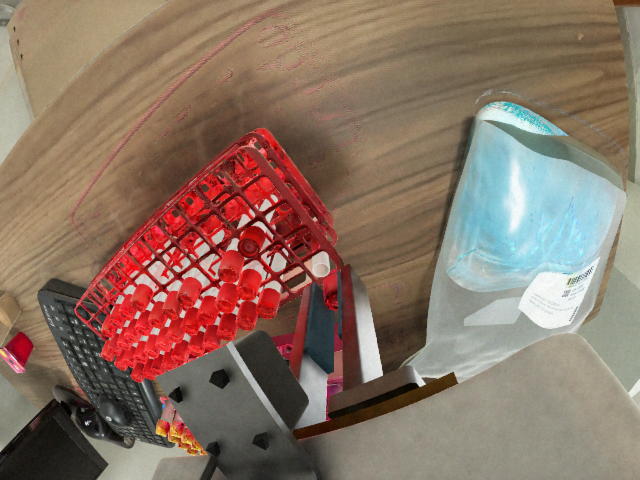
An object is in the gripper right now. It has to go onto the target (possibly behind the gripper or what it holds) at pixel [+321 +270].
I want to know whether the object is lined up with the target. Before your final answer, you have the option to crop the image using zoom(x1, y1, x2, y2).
zoom(290, 240, 390, 340)
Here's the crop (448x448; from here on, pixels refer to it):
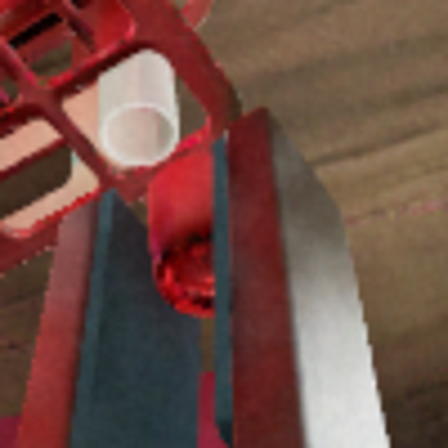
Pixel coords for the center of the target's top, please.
(139, 135)
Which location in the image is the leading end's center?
(201, 195)
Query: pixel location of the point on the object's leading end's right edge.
(256, 190)
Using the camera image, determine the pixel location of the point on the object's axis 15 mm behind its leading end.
(210, 271)
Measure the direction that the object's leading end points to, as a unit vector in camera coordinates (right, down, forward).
[-0.03, -0.51, 0.86]
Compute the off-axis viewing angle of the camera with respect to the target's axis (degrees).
34.7°
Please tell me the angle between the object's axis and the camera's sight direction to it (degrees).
39.2°
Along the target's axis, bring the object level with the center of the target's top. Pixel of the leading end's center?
(193, 139)
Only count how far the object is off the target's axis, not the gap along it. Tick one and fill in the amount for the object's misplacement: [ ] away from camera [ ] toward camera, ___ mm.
Away from camera, 2 mm
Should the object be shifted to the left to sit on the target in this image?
Yes
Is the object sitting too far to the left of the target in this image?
No
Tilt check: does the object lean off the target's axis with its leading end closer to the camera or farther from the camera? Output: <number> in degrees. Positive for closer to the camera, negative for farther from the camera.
1.6
